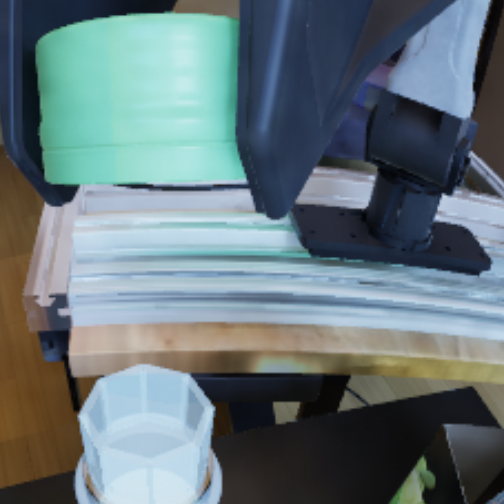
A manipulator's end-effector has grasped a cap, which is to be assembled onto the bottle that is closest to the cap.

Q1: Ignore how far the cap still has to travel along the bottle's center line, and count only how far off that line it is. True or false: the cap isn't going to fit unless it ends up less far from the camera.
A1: True
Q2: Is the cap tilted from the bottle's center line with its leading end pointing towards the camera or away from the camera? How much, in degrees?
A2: Towards, 19°
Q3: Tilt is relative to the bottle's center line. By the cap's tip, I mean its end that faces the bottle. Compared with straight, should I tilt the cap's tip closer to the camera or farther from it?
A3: Farther from the camera.
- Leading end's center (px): (160,170)
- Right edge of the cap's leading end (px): (274,171)
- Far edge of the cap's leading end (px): (160,162)
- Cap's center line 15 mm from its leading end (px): (154,44)
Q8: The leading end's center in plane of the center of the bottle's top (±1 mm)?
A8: No
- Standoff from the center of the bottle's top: 36.6 mm
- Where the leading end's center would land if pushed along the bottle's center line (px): (161,386)
